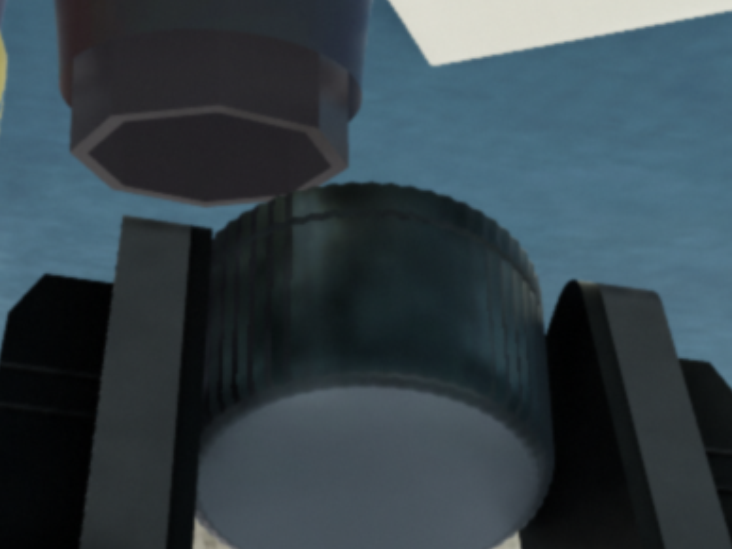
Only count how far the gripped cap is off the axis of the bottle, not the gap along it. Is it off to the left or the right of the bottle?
right
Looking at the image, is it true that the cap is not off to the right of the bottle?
No
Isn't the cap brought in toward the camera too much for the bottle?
Yes
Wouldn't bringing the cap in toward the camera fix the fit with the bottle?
No
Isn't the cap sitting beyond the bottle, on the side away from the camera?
No
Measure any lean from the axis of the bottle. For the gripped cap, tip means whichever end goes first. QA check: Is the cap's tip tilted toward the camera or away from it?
The tip is tilted 24° away from the camera.
